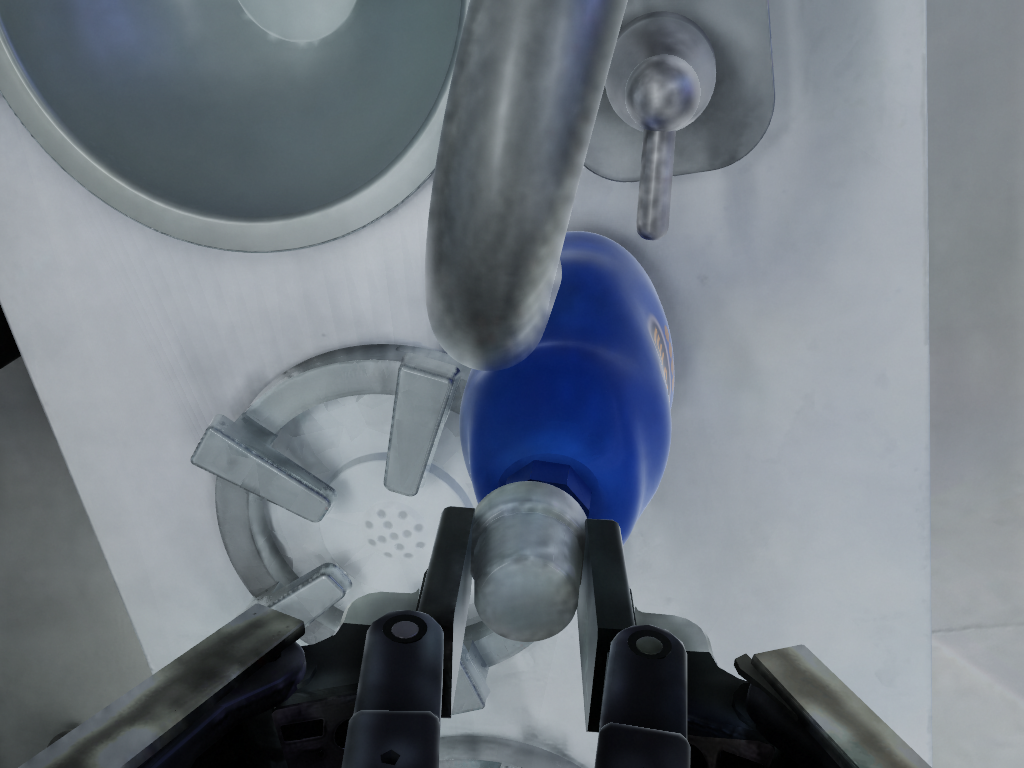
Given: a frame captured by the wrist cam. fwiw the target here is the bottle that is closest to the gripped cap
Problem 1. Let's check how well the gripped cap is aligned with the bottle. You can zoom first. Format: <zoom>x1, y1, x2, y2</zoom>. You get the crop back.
<zoom>420, 400, 640, 620</zoom>
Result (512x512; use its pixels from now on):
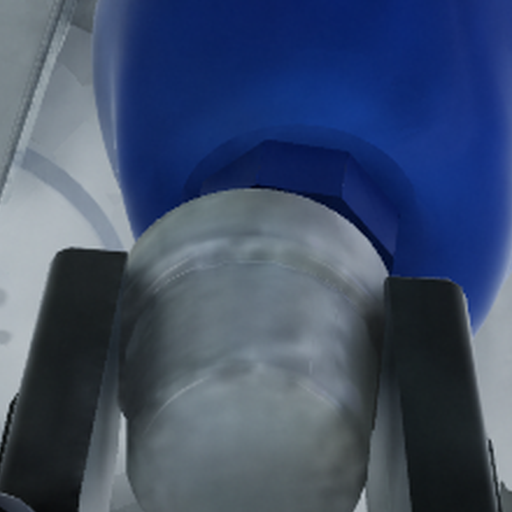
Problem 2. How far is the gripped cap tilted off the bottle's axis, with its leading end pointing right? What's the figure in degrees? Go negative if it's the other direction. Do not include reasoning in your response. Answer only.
-6
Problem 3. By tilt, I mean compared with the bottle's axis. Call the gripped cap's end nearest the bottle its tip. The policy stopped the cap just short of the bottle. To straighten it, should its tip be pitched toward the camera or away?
Its tip should be pitched toward the camera.
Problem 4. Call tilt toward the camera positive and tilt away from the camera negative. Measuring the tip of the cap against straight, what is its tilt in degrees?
-2°
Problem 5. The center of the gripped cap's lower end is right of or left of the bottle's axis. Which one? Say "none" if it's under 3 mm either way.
none
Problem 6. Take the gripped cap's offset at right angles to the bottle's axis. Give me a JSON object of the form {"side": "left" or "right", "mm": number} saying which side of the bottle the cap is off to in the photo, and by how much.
{"side": "left", "mm": 2.2}
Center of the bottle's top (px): (286, 277)
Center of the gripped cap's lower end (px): (253, 308)
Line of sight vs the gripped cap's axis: 33 deg
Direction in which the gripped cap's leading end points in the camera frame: [0.03, -0.41, 0.91]
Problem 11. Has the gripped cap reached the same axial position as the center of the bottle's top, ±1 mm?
No
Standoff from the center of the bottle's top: 5.3 mm
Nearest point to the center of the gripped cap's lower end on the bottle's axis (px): (279, 310)
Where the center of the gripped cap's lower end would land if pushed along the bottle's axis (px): (261, 276)
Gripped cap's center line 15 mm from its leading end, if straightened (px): (230, 409)
